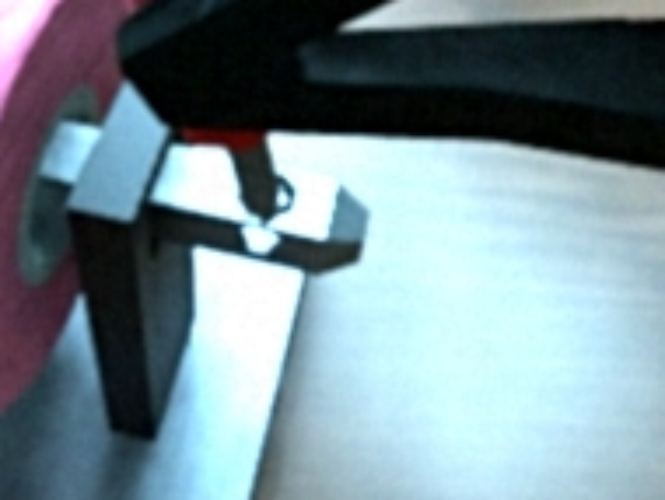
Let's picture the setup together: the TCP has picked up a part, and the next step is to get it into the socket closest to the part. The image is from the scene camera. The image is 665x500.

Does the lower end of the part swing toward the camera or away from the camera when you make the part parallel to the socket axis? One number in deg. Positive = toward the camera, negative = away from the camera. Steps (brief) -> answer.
Lower end at (267, 217)
10 mm back along its center line: (256, 178)
If it were straight, that would be at (270, 177)
The difference has a component of 2.0 px toward the camera
At about 6.31 px/mm, that's 2.0 / 6.31 = 0.3 mm
Its tail end leans asin(0.3 / 10) = 2° that way, so its lower end points away from the camera
=> 2
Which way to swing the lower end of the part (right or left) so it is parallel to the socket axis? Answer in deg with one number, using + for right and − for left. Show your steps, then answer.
Lower end at (267, 217)
10 mm back along its center line: (256, 178)
If it were straight, that would be at (270, 177)
The difference has a component of 13.8 px left
At about 7.51 px/mm, that's 13.8 / 7.51 = 1.8 mm
Its tail end leans asin(1.8 / 10) = 10° that way, so its lower end points right
=> -10
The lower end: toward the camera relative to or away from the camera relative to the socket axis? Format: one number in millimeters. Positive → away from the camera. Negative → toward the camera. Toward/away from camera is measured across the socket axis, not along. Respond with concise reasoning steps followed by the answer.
Lower end at (267, 217), socket at (266, 195)
Gap along the axis ≈ 7.8 mm
Pushed straight in, it lands at (265, 246)
Its miss has a component of 51.4 px toward the camera
Scale that way ≈ 5.82 px/mm
Offset = 51.4 / 5.82 = 8.8 mm
=> -8.8
